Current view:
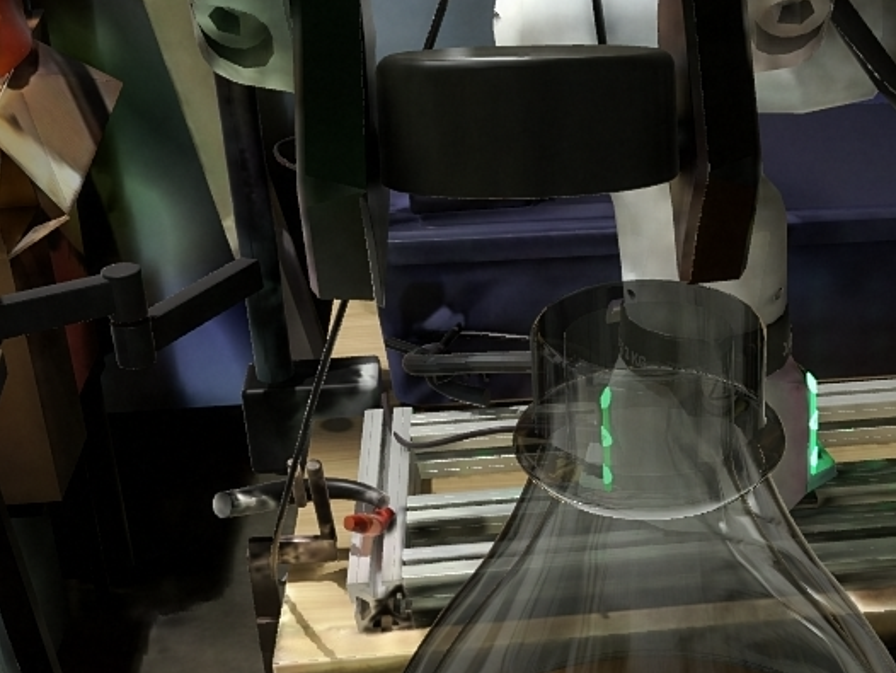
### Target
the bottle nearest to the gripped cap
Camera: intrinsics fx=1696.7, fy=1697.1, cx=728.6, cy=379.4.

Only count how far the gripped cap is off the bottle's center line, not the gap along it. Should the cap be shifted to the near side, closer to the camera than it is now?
Yes
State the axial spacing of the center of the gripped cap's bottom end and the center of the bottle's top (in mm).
14.5 mm
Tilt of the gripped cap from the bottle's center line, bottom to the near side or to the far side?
Near side
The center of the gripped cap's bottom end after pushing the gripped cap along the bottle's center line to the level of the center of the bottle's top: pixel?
(538, 309)
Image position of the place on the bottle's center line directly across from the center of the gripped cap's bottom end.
(643, 189)
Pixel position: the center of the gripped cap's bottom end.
(531, 179)
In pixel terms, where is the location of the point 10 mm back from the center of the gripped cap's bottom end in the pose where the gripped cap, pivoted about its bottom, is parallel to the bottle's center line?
(526, 83)
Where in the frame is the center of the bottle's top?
(647, 320)
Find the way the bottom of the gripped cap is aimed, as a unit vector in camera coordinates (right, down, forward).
[0.02, 0.97, 0.24]
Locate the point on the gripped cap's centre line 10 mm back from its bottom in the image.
(527, 79)
